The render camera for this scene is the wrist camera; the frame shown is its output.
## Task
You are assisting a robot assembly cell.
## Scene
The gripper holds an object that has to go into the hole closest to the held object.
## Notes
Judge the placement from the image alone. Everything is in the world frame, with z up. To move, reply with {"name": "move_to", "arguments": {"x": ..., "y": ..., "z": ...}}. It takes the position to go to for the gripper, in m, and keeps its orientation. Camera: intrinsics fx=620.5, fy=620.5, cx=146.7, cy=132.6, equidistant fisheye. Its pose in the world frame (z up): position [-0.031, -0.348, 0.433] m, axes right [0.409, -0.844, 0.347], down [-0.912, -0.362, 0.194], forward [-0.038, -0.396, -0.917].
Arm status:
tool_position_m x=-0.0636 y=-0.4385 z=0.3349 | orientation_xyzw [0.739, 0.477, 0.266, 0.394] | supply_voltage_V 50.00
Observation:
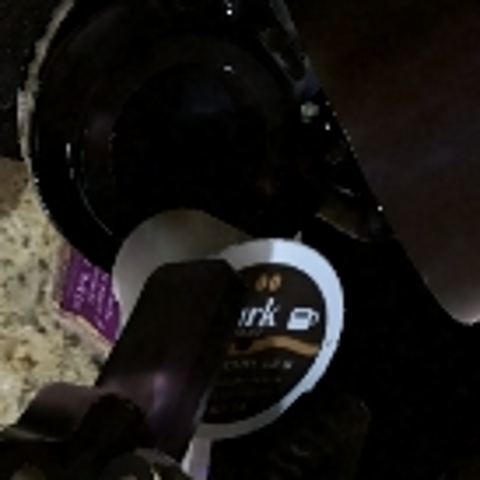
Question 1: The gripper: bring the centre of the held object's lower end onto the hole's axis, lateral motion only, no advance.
{"name": "move_to", "arguments": {"x": -0.0311, "y": -0.4300, "z": 0.3349}}
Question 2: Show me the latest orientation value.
[0.739, 0.477, 0.266, 0.394]
